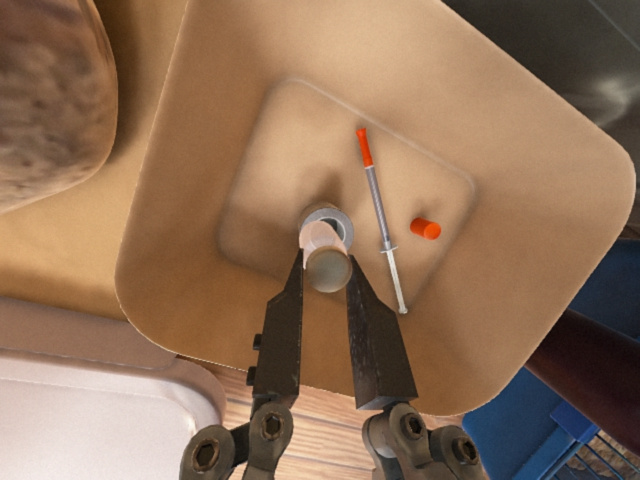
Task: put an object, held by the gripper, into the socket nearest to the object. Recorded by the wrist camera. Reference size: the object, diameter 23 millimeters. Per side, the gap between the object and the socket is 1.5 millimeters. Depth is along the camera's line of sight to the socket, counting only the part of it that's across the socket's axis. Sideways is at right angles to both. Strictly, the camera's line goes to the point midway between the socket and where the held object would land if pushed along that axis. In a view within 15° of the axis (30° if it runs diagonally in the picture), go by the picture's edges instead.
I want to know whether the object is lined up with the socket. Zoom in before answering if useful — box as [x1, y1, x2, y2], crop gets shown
[240, 170, 370, 300]
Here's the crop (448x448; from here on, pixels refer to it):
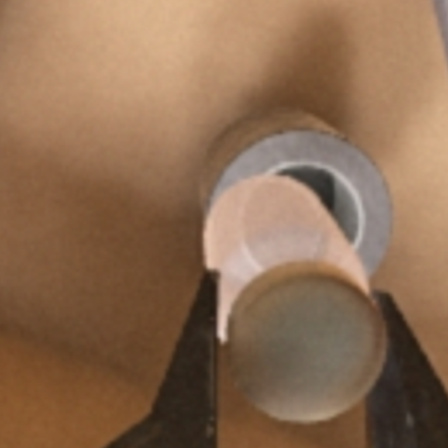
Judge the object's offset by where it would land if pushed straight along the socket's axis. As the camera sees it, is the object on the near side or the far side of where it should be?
the near side
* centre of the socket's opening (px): (301, 224)
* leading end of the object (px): (266, 233)
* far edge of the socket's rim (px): (326, 273)
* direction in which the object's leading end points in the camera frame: [-0.11, -0.29, 0.95]
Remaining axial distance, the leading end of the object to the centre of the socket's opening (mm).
Can't tell exactly at this size: probably 10 to 28 mm. A closer look would settle it.
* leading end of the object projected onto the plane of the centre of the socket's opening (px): (253, 202)
